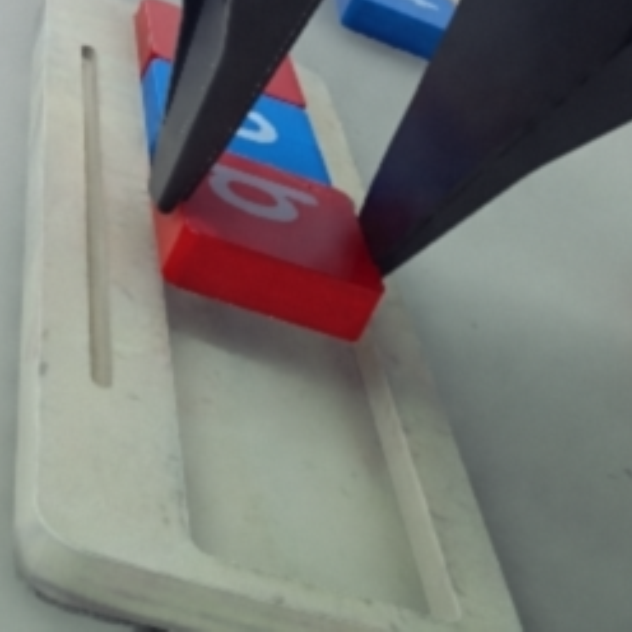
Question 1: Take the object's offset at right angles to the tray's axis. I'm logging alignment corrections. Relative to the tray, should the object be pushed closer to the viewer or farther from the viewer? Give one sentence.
It should be pushed closer to the viewer.

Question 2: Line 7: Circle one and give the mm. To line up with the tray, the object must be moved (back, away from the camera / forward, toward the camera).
Forward, toward the camera, 15 mm

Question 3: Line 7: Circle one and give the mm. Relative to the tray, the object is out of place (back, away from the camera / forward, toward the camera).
Back, away from the camera, 15 mm

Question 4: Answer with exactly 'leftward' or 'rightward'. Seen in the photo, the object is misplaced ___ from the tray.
leftward

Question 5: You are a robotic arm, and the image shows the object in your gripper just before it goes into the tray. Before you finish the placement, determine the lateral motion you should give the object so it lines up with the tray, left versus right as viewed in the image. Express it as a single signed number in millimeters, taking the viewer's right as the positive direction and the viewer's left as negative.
+8 mm

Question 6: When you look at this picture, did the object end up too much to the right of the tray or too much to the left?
left
